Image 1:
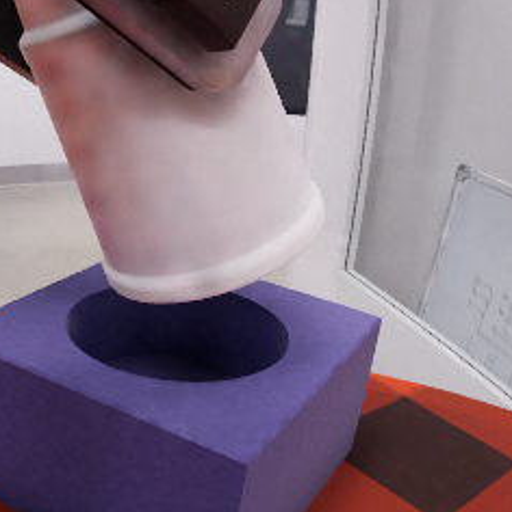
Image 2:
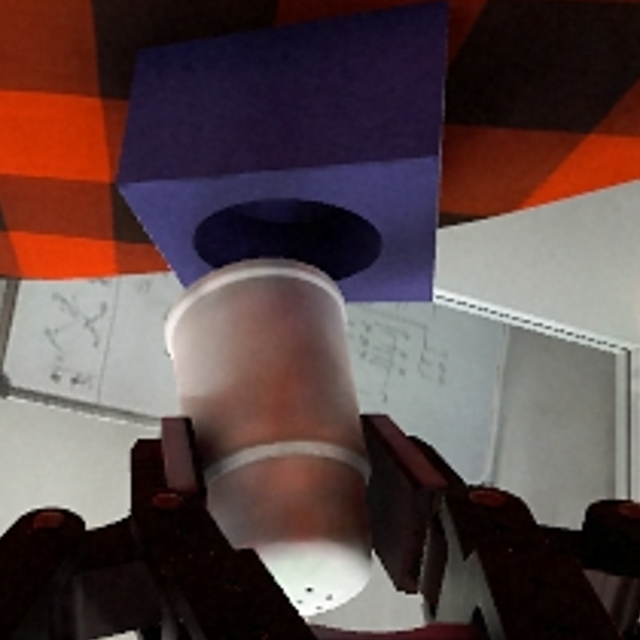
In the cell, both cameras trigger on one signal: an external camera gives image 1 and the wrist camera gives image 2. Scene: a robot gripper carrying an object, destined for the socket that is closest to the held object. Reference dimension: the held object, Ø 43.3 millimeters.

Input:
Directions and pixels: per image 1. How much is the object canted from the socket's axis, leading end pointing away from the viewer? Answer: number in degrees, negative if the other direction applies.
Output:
8
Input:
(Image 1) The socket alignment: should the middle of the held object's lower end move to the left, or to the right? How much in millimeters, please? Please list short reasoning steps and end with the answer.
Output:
Leading end at [215, 240], socket at [177, 325]
Gap along the axis ≈ 19.4 mm
Pushed straight in, it lands at [206, 331]
Its miss has a component of 28.9 px to the right
Scale that way ≈ 4.96 px/mm
Offset = 28.9 / 4.96 = 5.8 mm
=> Left, 5.8 mm
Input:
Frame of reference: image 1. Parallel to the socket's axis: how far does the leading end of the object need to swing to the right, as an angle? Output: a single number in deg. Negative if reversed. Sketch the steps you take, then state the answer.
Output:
Leading end at [215, 240]
30 mm back along its center line: [158, 94]
If it were straight, that would be at [227, 82]
The difference has a component of 68.0 px to the left
At about 5.75 px/mm, that's 68.0 / 5.75 = 11.8 mm
Its rear end leans asin(11.8 / 30) = 23° that way, so its leading end points to the right
=> -23
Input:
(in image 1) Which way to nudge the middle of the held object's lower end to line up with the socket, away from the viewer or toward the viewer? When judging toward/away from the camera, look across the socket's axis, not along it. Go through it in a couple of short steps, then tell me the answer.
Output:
Image 1: leading end at [215, 240], socket at [177, 325]
Image 2: leading end at [253, 322], socket at [284, 247]
Let g be the gap along the axis, d the offset away from image 1's camera, and s the offset to the right in image 1
s ≈ 5.8 mm
In image 1 it looks 16.7 mm out along the axis: 0.9 g + 0.43 d - 0.01 s = 16.7
In image 2 it looks -5.5 mm across the axis (right is positive): 0.65 d - 0.76 s = -5.5
Solving: g = 19.4 mm, d = -1.7 mm
=> Away
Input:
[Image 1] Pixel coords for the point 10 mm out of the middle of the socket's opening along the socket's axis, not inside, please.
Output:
[181, 279]
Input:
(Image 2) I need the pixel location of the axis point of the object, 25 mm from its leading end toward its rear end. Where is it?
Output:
[266, 403]
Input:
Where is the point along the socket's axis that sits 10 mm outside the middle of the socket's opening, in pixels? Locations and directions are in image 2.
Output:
[280, 284]
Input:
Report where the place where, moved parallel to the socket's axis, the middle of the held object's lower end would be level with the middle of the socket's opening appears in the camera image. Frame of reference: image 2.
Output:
[261, 250]
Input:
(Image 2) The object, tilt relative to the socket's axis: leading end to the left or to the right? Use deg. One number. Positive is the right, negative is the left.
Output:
-12
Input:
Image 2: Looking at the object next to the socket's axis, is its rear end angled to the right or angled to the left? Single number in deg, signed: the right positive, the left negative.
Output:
12
